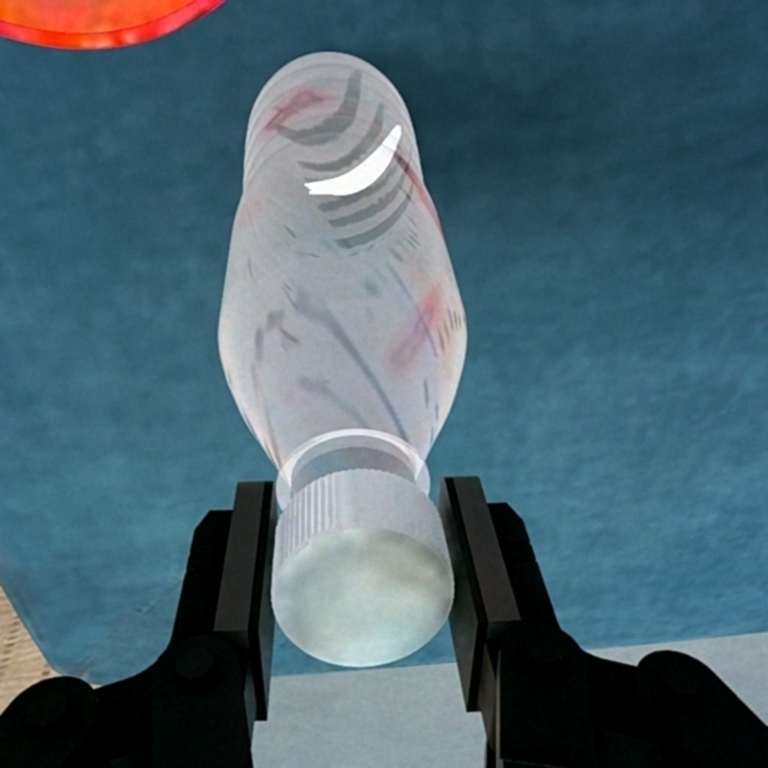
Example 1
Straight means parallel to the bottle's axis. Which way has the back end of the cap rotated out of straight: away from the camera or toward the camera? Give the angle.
Toward the camera, 14°
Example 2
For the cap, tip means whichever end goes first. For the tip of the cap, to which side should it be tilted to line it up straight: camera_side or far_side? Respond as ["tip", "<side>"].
["tip", "camera_side"]
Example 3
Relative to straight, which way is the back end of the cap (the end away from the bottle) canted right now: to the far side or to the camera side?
Camera side
